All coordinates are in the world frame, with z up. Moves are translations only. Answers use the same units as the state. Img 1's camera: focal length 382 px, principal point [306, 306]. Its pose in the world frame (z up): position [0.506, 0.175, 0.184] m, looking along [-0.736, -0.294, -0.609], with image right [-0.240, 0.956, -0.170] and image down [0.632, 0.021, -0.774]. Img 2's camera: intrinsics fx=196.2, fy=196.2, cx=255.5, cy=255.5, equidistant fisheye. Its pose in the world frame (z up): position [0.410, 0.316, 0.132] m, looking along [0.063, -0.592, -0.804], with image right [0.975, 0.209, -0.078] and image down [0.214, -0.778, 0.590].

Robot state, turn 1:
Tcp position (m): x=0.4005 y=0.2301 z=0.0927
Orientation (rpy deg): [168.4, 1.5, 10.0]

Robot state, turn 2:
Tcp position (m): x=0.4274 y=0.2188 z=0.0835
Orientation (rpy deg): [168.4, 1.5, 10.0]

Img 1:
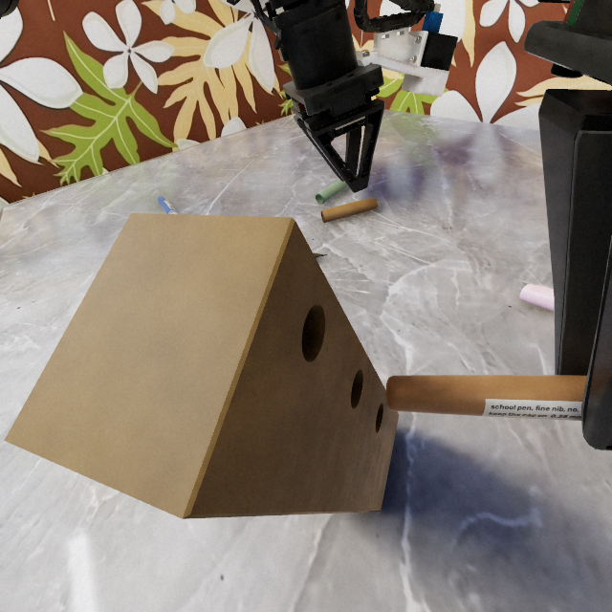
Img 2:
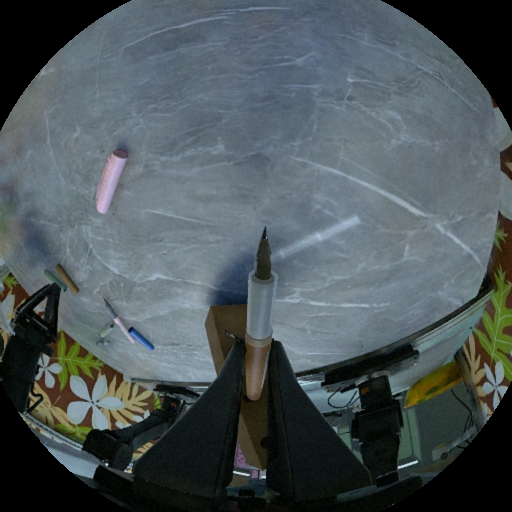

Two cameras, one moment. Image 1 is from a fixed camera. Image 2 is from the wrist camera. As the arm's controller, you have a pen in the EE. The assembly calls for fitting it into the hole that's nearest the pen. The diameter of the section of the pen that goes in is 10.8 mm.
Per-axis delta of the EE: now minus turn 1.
x=0.0269 y=-0.0113 z=-0.0092

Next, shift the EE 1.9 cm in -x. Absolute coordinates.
x=0.4084 y=0.2188 z=0.0835

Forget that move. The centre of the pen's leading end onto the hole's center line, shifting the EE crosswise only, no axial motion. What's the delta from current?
x=0.0002 y=0.0000 z=-0.0008
